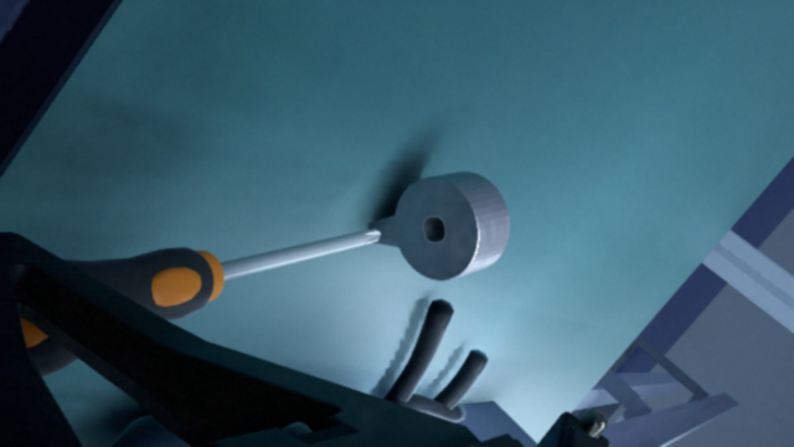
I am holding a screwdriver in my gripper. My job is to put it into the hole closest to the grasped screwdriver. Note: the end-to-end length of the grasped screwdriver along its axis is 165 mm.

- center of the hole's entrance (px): (434, 229)
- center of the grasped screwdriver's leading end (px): (378, 234)
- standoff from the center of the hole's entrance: 19 mm
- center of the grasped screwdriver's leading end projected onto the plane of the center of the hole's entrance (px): (417, 224)
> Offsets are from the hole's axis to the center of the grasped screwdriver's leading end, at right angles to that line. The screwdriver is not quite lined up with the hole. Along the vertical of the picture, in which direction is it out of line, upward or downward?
Upward
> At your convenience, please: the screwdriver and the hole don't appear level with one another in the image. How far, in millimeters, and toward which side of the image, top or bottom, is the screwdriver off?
Toward the top, 3 mm
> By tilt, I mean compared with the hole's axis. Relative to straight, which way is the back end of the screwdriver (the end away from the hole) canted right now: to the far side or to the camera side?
Camera side
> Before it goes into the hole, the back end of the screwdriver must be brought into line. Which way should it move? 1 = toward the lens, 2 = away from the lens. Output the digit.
2
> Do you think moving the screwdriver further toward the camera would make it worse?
No
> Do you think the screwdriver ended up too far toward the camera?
No
